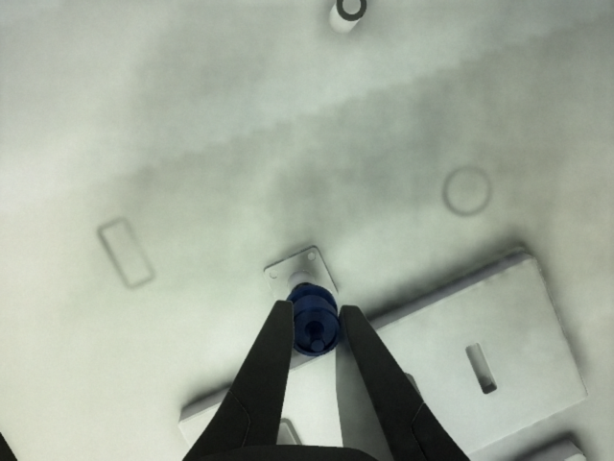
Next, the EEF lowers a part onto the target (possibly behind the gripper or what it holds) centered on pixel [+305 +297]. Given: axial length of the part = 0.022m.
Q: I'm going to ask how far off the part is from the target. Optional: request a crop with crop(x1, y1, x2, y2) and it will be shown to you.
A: crop(250, 250, 360, 360)
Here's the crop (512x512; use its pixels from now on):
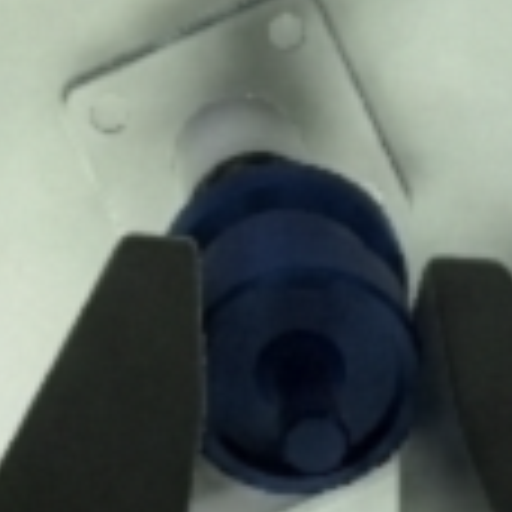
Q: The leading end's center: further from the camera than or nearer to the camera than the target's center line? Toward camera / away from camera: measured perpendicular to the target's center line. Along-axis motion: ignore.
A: further
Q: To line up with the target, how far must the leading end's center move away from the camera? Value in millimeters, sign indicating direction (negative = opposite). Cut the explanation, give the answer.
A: -2.9
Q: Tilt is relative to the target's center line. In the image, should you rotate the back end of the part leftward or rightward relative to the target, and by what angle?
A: Rightward, 2.1°
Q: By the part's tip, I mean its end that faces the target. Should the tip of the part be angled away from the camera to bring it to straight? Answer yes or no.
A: yes
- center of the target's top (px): [258, 223]
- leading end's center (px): [279, 274]
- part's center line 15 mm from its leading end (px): [302, 387]
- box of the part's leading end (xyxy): [154, 158, 403, 388]
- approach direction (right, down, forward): [-0.08, -0.15, 0.98]
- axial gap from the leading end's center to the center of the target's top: 1.4 mm
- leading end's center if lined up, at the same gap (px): [260, 230]
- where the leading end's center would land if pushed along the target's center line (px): [277, 267]
